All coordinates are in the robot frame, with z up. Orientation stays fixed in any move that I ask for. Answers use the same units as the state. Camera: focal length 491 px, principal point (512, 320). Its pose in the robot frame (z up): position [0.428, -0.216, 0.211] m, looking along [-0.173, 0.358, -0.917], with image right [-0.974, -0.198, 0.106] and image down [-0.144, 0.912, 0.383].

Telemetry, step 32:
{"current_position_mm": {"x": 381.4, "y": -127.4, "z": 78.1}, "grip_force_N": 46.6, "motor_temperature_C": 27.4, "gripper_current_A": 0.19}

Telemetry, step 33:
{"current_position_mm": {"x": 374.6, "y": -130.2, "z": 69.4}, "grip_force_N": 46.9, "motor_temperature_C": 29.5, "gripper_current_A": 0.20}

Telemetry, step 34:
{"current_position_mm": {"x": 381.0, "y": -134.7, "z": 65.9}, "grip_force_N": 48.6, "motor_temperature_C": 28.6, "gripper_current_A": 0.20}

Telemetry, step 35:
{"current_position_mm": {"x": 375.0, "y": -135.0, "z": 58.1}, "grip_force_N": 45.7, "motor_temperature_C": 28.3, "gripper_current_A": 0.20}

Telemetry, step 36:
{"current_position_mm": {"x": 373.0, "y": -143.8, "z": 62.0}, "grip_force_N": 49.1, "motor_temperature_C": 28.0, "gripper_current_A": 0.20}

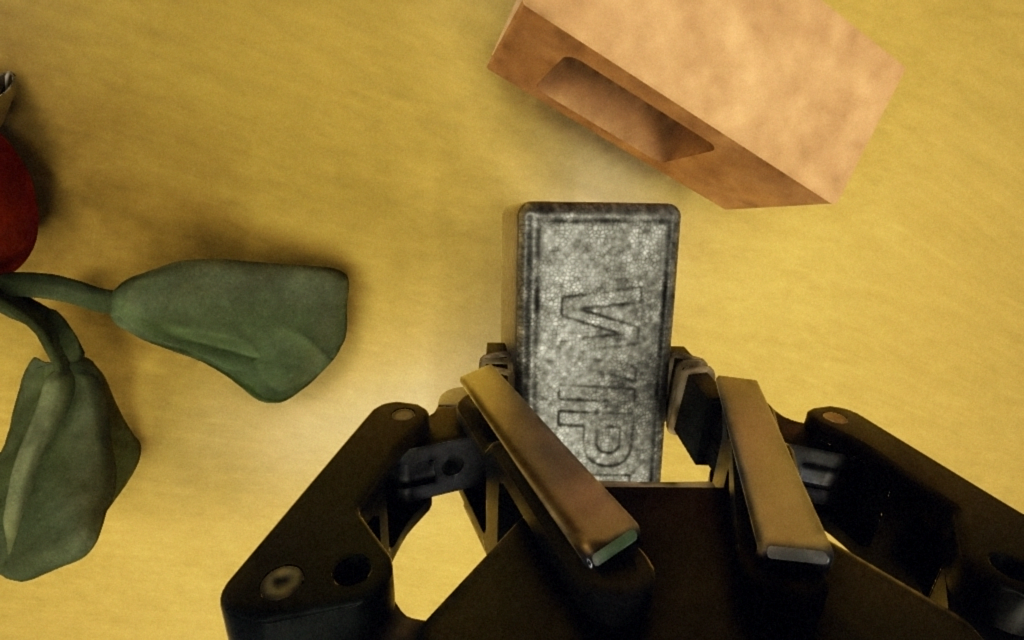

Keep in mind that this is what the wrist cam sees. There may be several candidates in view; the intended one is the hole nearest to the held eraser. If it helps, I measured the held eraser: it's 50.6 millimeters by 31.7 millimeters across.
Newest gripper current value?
0.20 A
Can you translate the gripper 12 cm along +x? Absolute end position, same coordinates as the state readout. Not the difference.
{"x": 493.0, "y": -143.8, "z": 62.0}
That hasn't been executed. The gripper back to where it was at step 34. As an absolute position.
{"x": 381.0, "y": -134.7, "z": 65.9}
